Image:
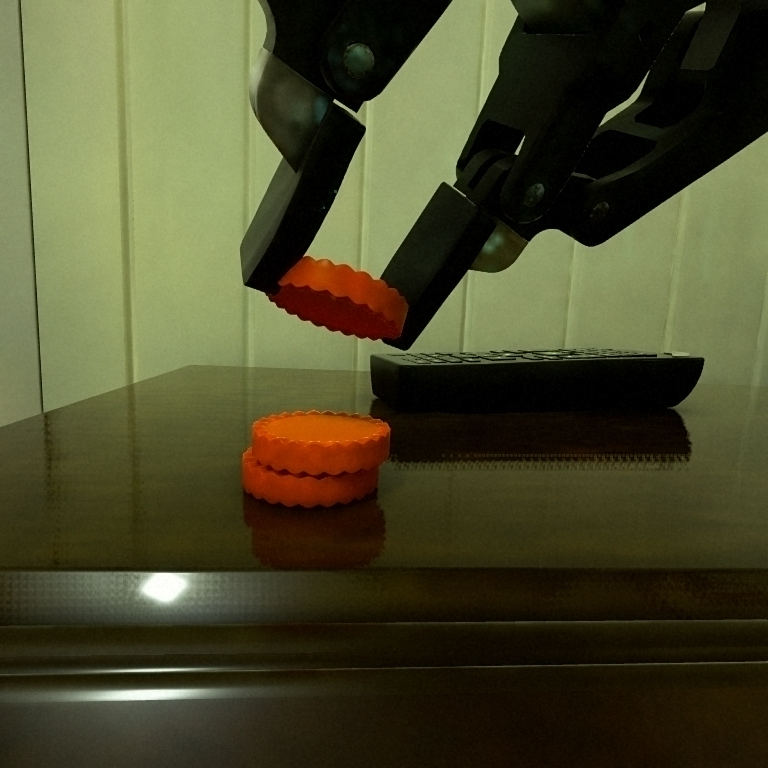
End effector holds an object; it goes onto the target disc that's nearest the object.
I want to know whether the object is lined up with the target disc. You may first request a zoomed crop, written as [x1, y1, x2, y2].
[130, 200, 440, 510]
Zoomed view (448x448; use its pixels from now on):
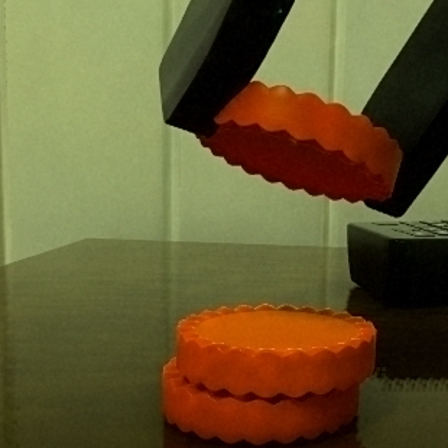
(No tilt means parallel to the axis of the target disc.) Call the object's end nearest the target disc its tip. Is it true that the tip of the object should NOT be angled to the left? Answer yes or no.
yes
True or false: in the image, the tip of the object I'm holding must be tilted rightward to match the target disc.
True
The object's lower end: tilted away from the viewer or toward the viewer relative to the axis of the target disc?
Toward
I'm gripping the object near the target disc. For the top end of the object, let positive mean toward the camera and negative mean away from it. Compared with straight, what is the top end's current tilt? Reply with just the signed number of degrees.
-14.8
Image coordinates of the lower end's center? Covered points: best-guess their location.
(293,168)
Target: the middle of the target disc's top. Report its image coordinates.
(278,324)
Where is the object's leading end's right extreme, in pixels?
(389,198)
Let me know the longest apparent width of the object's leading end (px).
207 px
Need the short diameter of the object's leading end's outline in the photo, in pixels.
50 px
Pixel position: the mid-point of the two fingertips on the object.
(281,150)
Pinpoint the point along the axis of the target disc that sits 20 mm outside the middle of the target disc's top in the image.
(281,200)
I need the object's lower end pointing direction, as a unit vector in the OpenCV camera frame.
[-0.27, 0.95, -0.14]
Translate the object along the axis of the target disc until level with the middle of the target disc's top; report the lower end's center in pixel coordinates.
(289,324)
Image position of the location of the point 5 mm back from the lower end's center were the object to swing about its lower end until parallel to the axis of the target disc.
(294,136)
